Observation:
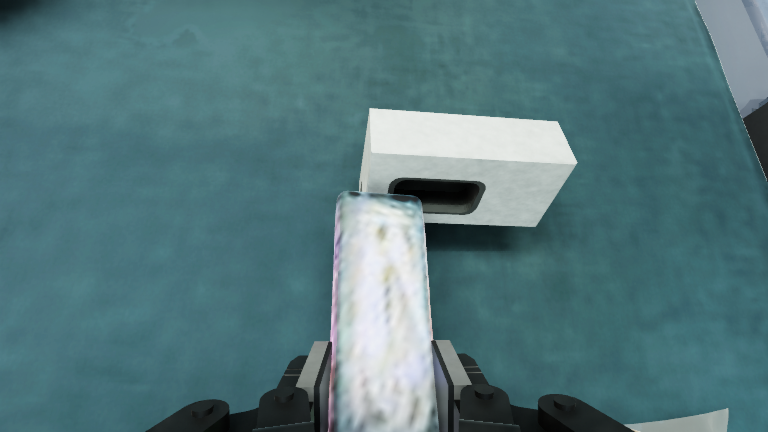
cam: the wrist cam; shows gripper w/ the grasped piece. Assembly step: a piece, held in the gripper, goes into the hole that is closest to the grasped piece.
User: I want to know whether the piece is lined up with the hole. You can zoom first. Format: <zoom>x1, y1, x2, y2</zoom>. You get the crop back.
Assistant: <zoom>140, 22, 550, 432</zoom>
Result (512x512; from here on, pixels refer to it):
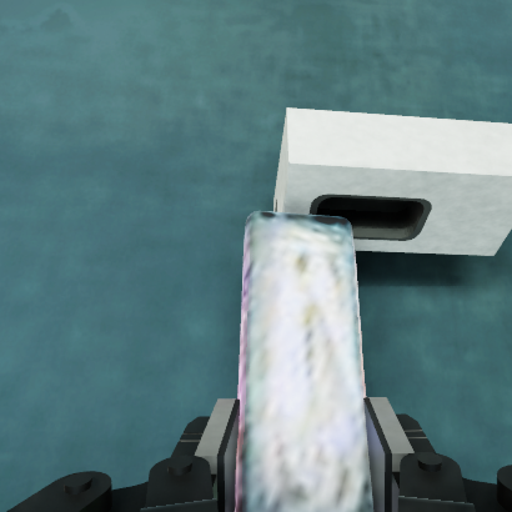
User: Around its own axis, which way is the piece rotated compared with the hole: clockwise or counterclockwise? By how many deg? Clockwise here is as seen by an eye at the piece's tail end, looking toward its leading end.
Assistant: 1° clockwise
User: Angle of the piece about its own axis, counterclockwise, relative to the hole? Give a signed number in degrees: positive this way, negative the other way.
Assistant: -1
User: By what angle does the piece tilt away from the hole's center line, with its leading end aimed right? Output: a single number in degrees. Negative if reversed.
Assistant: 1
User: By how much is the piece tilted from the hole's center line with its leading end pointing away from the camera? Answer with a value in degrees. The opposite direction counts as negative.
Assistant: -3
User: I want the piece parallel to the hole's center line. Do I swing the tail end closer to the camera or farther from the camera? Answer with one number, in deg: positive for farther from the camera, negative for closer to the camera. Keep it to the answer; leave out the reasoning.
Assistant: -3
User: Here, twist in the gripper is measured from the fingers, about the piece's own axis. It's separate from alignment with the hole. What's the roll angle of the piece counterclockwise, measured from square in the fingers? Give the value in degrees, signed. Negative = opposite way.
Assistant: -7
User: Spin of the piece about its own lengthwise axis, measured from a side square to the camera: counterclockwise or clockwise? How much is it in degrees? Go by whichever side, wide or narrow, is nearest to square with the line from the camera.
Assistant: 8° clockwise
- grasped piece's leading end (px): [296, 224]
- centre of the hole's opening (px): [368, 218]
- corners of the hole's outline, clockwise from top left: [319, 196], [427, 201], [411, 239], [312, 234]
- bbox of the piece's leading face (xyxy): [248, 206, 348, 240]
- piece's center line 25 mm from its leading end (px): [298, 283]
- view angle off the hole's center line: 49°
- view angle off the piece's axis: 52°
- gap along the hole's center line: 1.4 mm
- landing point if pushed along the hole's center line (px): [296, 222]
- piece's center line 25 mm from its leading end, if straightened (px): [299, 281]
